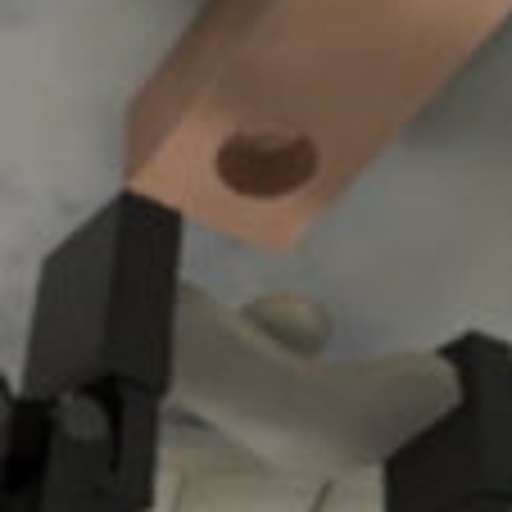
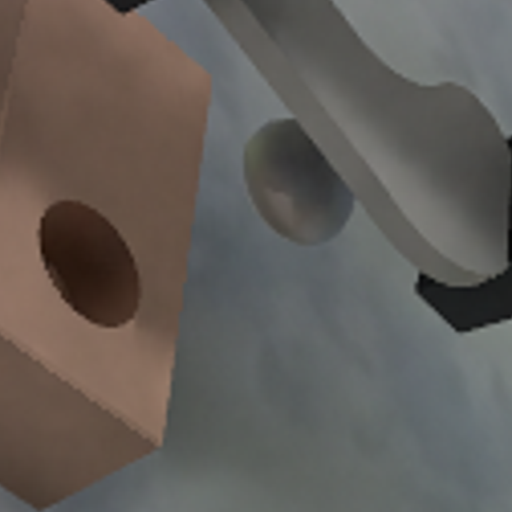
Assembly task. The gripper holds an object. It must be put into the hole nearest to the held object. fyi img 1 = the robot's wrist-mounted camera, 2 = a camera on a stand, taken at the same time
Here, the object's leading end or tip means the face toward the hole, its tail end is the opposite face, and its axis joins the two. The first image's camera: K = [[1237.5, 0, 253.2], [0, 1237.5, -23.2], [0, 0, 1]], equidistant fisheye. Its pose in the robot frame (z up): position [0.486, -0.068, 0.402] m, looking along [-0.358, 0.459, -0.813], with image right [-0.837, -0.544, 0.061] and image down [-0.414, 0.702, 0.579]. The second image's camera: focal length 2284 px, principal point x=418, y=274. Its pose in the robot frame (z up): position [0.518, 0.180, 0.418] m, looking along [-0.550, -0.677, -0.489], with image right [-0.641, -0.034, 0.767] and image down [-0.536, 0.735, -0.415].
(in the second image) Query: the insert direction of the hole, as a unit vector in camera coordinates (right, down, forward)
[-0.77, 0.42, 0.49]
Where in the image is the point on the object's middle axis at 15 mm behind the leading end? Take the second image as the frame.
x=390, y=128
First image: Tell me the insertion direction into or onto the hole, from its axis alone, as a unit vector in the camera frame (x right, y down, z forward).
[-0.06, -0.58, 0.81]
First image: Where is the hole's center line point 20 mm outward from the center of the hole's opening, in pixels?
x=277, y=273
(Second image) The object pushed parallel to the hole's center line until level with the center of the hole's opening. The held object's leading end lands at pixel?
x=101, y=298
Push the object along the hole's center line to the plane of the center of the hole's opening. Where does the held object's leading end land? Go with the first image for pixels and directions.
x=266, y=181
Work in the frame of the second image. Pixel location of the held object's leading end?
x=269, y=198
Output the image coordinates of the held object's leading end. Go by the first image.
x=279, y=309
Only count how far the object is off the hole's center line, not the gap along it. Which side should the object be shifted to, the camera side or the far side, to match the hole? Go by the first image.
The camera side, 4 mm.
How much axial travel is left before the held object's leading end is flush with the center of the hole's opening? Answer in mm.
23 mm
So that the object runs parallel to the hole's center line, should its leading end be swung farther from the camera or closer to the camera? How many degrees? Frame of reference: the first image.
0°
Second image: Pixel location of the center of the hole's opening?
x=90, y=263
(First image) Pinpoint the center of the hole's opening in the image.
x=266, y=162
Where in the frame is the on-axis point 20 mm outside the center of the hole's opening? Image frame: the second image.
x=235, y=175
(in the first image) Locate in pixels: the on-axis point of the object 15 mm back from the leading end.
x=290, y=408
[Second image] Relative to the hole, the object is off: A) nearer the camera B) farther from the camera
A
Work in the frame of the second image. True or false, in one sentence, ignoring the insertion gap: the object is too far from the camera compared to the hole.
False, it is not too far from the camera.
